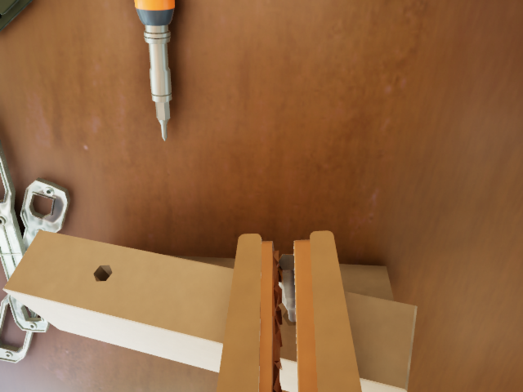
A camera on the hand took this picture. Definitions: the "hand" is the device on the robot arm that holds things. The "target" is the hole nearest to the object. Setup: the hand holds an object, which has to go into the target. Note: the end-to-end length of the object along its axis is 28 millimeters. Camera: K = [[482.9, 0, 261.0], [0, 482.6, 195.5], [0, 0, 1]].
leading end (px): [293, 318]
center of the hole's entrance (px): [294, 315]
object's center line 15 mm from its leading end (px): [290, 291]
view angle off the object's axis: 21.9 degrees
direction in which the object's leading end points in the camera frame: [0.09, 0.59, 0.80]
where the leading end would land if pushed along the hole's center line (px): [295, 327]
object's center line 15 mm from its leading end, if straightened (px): [286, 292]
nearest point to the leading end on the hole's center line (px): [291, 306]
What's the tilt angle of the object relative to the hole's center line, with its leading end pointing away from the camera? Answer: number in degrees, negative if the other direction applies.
-0.2
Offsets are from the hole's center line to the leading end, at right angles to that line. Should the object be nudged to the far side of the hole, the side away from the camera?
Yes
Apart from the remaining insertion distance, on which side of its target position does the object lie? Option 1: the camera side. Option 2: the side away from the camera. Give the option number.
1
